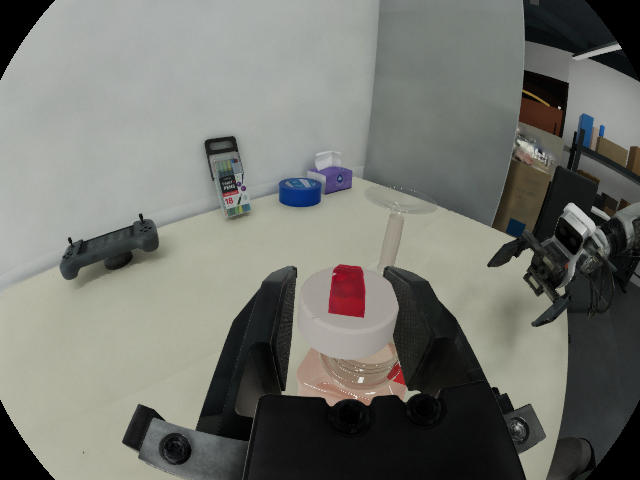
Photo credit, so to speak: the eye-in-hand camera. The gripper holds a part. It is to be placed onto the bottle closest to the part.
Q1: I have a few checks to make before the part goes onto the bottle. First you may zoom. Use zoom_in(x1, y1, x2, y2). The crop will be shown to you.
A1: zoom_in(220, 190, 470, 440)
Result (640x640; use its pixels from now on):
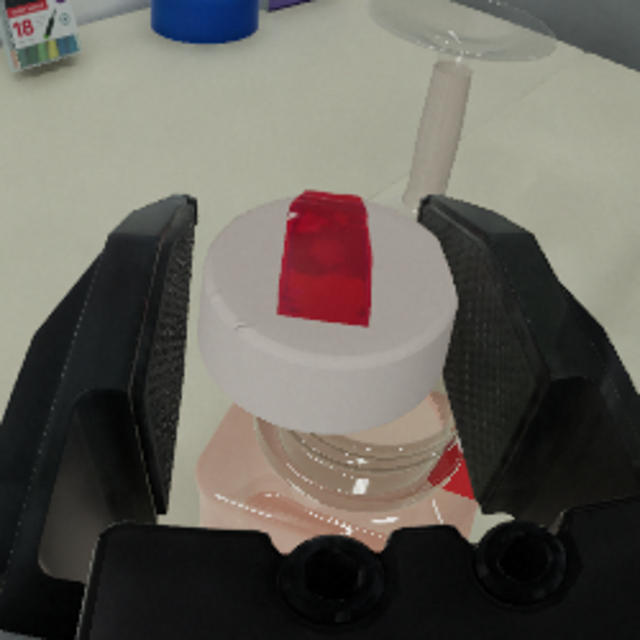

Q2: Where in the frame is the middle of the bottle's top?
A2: x=379, y=364

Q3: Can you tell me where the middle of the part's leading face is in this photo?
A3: x=324, y=331

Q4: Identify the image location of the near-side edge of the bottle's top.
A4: x=361, y=449

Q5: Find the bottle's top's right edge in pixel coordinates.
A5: x=479, y=383

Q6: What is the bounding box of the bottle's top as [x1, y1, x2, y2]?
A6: [276, 292, 479, 451]

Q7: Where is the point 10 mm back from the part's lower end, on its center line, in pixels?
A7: x=330, y=286

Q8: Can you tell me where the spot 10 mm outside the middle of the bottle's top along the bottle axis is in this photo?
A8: x=391, y=325

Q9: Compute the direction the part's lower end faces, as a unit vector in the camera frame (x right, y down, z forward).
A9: [-0.03, 0.88, 0.48]

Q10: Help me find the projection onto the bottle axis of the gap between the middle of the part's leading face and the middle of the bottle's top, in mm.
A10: 8

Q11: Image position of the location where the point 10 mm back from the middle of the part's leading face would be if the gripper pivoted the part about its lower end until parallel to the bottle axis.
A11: x=332, y=287

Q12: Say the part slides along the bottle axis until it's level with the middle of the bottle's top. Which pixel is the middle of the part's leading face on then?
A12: x=318, y=361

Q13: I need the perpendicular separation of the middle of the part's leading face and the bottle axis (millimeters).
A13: 11
